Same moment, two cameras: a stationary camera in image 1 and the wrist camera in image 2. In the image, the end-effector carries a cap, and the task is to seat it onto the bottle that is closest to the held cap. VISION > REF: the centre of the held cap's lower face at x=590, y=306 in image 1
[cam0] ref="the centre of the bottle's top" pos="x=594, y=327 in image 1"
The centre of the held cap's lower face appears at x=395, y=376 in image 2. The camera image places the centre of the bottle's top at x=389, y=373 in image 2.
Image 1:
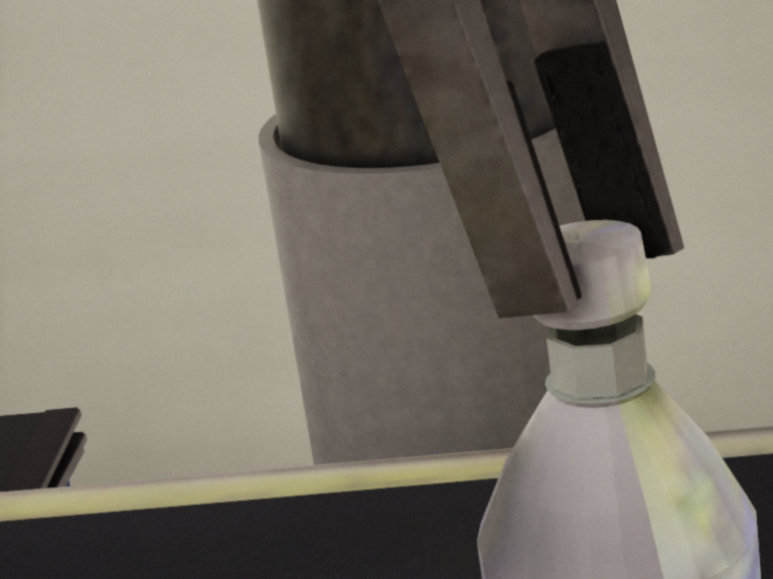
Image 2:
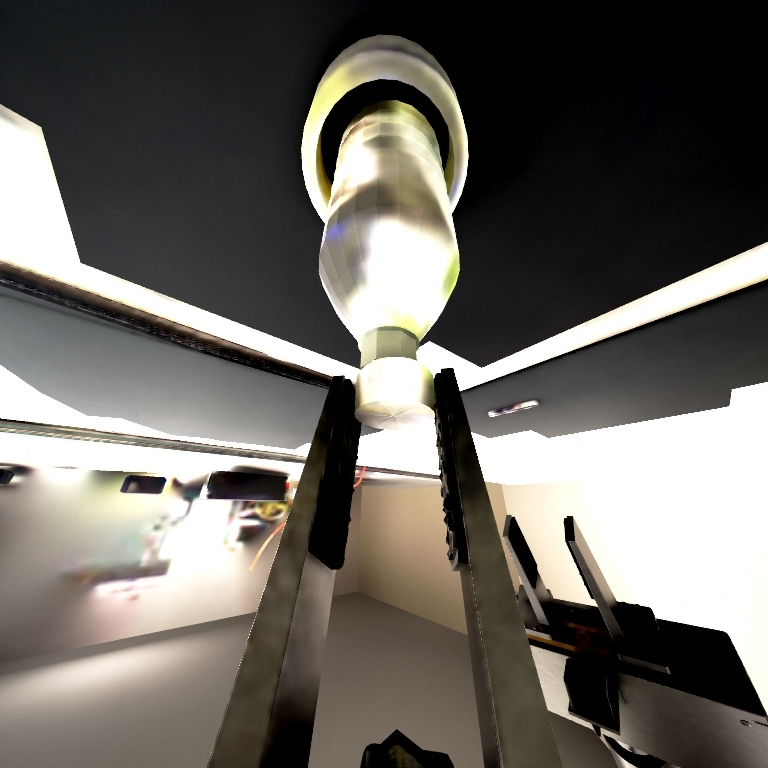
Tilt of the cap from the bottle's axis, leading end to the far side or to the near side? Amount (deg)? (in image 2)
far side, 3°
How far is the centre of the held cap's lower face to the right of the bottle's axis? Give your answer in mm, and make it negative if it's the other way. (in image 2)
2.3
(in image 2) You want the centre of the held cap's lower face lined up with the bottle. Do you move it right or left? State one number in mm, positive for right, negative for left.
-2.3
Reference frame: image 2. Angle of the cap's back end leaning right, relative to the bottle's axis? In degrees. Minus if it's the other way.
-1
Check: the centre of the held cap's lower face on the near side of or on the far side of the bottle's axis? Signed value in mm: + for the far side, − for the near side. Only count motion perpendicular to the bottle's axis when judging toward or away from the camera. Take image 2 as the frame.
-3.4
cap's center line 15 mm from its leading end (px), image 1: x=581, y=247
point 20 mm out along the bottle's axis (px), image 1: x=586, y=247
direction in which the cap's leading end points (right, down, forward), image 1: [0.18, 0.92, 0.35]
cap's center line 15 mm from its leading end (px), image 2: x=394, y=413
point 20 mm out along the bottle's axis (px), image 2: x=389, y=421
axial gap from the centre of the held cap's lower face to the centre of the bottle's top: 3.4 mm
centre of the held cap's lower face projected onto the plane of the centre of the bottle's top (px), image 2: x=394, y=368
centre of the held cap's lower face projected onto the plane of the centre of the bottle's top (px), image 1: x=592, y=320
